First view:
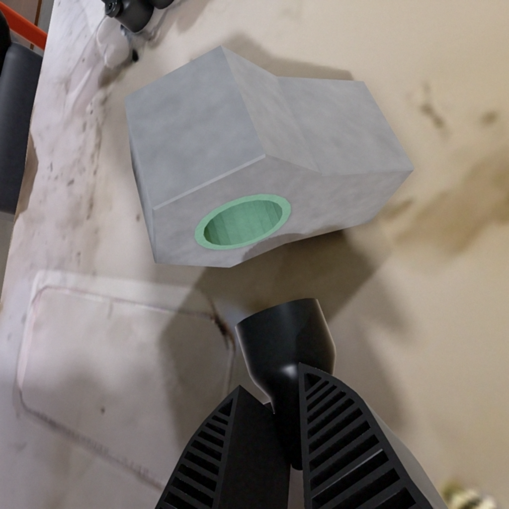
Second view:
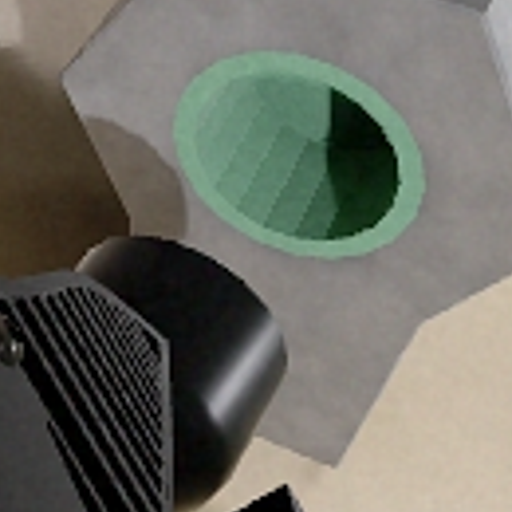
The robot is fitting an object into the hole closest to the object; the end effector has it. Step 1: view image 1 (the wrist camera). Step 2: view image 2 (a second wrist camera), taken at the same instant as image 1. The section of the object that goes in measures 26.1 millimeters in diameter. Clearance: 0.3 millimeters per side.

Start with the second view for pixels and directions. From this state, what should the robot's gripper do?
Swing the object's tail end 3° right, pivoting on its leading end. Move the object 2.7 mm right and 2.1 mm towards the camera. Then push it straight in.
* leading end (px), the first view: (276, 314)
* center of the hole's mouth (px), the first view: (243, 224)
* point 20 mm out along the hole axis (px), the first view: (262, 279)
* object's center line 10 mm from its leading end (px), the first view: (287, 346)
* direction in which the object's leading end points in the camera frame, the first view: [-0.30, -0.89, 0.33]
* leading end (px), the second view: (178, 325)
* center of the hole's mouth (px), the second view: (293, 159)
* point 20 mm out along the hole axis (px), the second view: (239, 262)
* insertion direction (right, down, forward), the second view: [0.45, -0.61, 0.65]
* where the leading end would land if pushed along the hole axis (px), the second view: (269, 160)
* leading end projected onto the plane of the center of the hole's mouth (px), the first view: (246, 228)
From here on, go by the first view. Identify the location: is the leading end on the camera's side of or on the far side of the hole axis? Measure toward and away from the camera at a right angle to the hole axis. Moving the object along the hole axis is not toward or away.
far side
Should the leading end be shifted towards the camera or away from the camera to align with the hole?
towards
